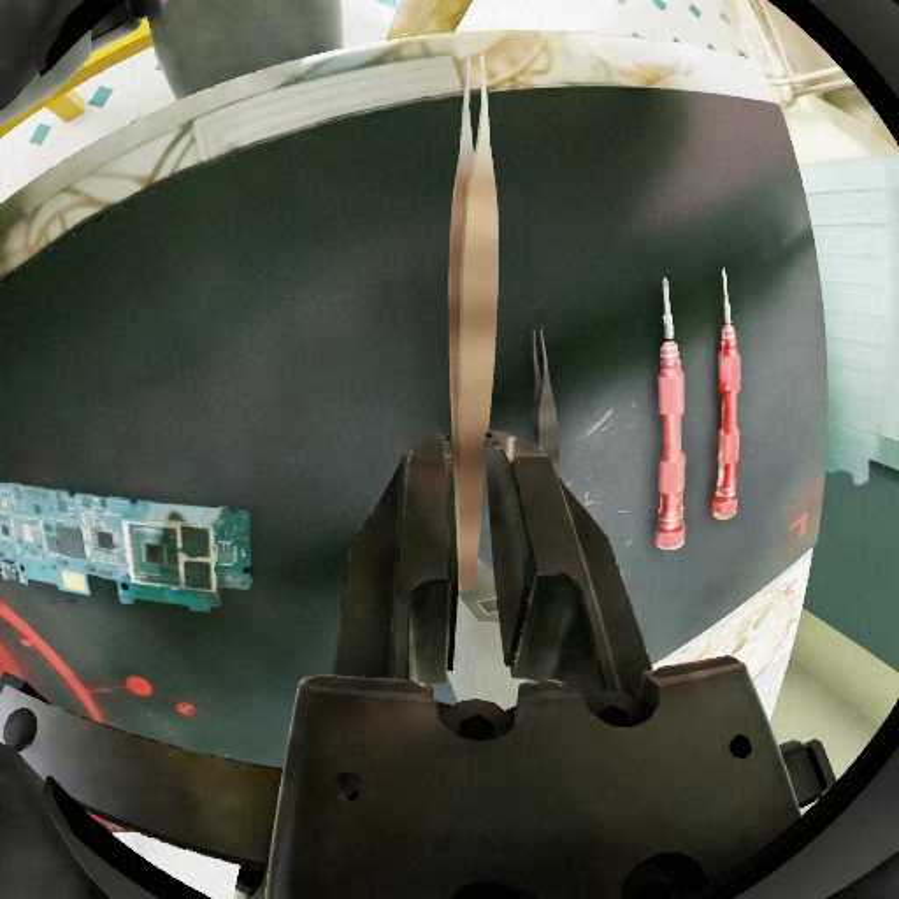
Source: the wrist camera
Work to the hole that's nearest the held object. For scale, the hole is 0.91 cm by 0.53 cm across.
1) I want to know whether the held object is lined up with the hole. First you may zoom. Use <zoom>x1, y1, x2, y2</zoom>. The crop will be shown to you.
<zoom>390, 460, 580, 650</zoom>
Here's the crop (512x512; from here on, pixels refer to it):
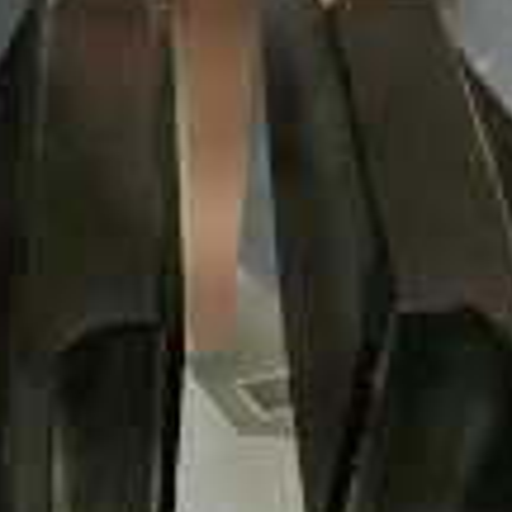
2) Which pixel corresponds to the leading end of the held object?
[203, 347]
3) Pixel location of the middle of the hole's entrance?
[294, 388]
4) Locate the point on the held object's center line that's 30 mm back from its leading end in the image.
[212, 61]
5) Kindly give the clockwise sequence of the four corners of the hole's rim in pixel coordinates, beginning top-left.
[240, 384], [323, 363], [349, 391], [264, 414]
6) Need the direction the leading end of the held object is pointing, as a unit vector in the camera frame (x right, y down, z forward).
[-0.01, 0.97, 0.26]
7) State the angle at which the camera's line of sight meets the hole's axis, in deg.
55.2°
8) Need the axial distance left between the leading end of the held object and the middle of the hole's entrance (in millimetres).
2 mm
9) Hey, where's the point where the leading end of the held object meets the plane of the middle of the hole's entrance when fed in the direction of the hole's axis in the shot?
[203, 361]
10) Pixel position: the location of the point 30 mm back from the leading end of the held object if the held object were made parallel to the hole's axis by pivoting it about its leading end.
[210, 62]
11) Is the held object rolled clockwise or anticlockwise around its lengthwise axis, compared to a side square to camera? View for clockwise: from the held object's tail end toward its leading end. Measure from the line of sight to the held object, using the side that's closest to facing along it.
anticlockwise
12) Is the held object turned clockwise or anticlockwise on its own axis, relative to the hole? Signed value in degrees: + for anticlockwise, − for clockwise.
6.9
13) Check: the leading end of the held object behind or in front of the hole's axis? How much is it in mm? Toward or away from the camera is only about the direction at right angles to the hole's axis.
behind, 4 mm
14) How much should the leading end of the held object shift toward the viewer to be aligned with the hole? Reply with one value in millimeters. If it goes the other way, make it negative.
4
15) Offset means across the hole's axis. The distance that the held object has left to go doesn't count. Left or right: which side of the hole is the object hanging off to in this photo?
left
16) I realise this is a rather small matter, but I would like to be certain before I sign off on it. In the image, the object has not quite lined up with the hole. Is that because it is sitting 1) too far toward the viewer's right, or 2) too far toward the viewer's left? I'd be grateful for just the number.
2
